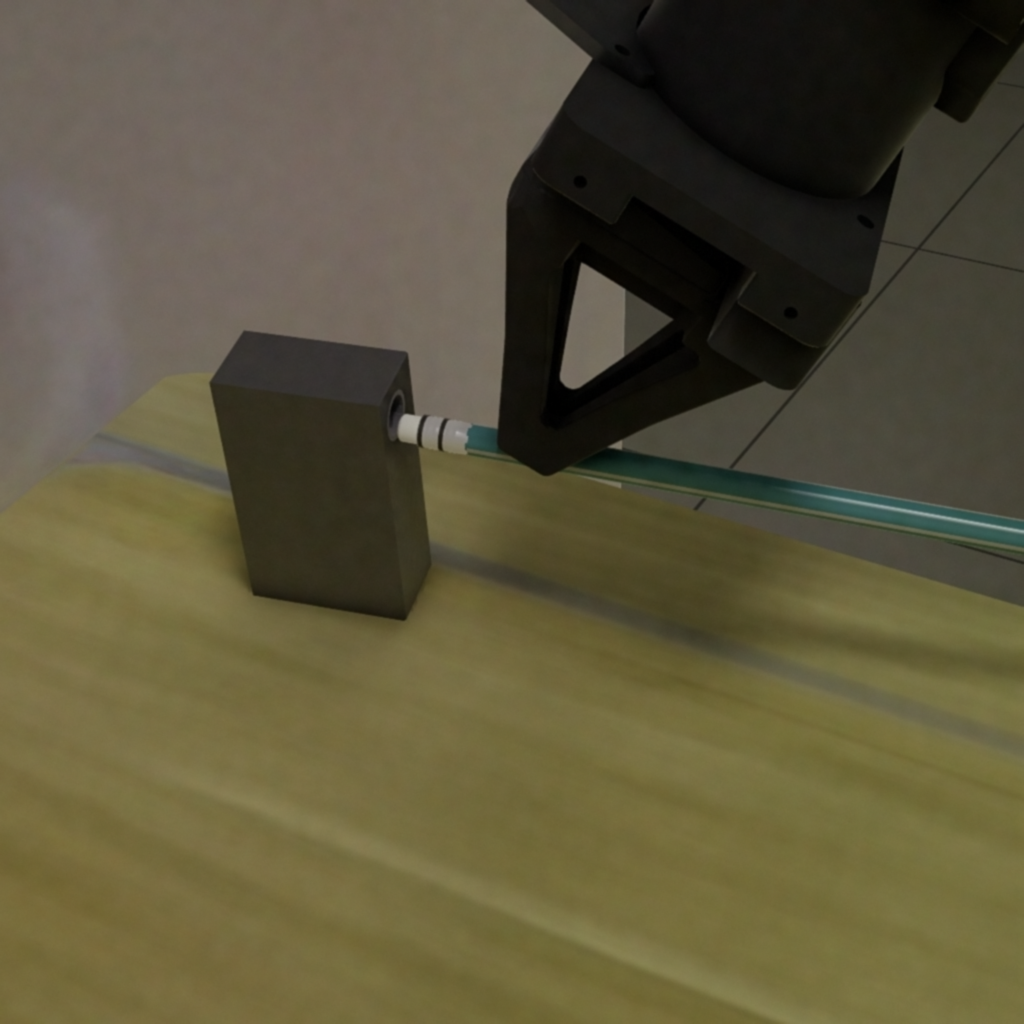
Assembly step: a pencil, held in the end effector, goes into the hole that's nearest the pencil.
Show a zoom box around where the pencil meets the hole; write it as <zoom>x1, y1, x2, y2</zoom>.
<zoom>340, 340, 530, 530</zoom>
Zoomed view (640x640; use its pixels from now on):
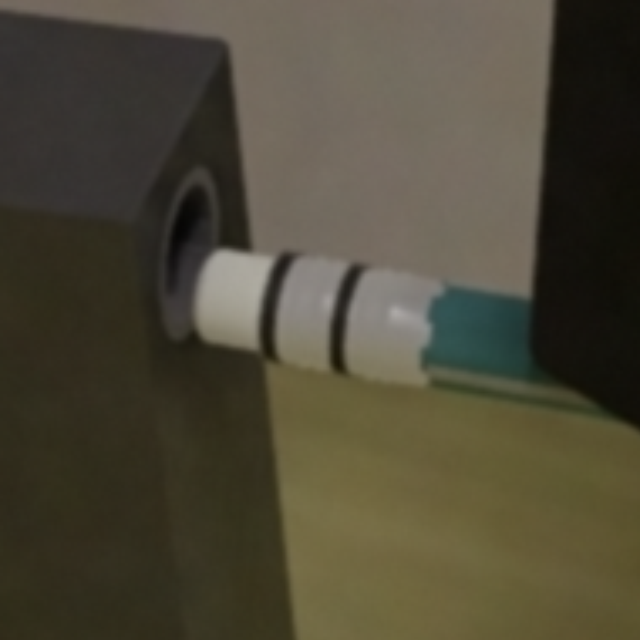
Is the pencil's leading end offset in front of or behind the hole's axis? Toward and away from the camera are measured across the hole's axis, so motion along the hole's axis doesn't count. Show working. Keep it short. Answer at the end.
Leading end at (206, 293), hole at (189, 253)
Gap along the axis ≈ 3.0 mm
Pushed straight in, it lands at (165, 288)
Its miss has a component of 18.6 px toward the viewer
Scale that way ≈ 4.37 px/mm
Offset = 18.6 / 4.37 = 4.3 mm
Answer: In front
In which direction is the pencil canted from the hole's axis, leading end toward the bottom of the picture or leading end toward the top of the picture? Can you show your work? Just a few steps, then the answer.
Leading end at (206, 293)
20 mm back along its center line: (476, 341)
If it were straight, that would be at (476, 332)
The difference has a component of 9.6 px toward the bottom of the picture
At about 14.3 px/mm, that's 9.6 / 14.3 = 0.7 mm
Its rear end leans asin(0.7 / 20) = 2° that way, so its leading end points toward the top of the picture
Answer: Up
